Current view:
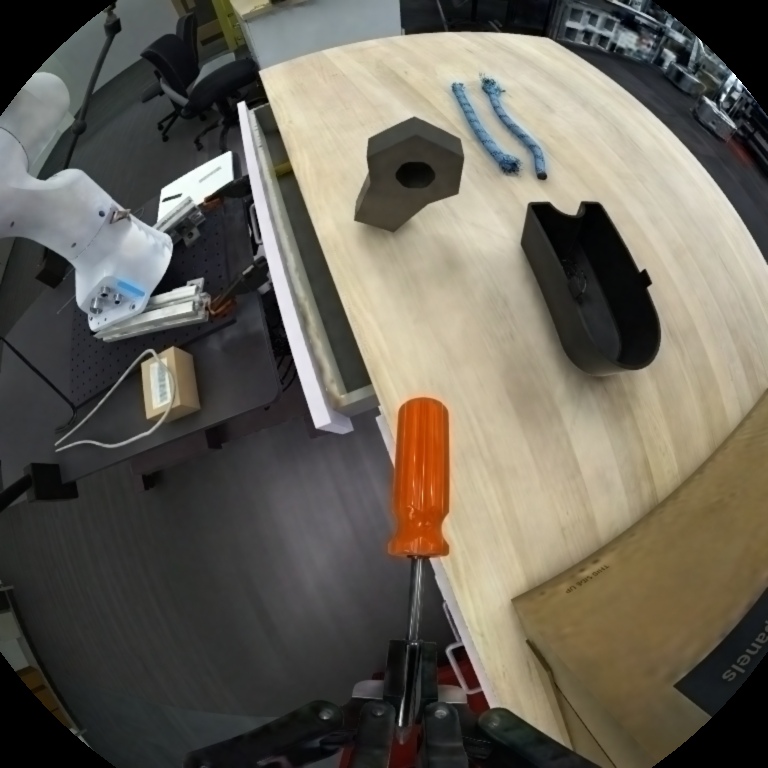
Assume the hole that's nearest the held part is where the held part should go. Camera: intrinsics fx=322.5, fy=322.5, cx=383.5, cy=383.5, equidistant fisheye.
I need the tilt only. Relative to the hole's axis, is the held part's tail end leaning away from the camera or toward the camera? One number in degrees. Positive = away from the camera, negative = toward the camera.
-23

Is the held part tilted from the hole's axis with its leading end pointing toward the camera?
no

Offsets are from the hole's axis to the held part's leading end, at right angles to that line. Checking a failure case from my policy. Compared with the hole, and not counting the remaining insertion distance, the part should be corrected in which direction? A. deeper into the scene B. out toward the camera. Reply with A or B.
A

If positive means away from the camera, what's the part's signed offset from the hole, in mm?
-3.6 mm

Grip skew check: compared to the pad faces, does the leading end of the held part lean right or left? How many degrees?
left, 1°
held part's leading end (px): (423, 406)
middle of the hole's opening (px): (415, 175)
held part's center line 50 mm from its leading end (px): (421, 489)
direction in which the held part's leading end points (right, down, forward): [0.08, -0.83, 0.56]
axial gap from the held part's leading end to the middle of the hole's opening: 192.2 mm
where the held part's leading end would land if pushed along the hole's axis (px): (418, 172)
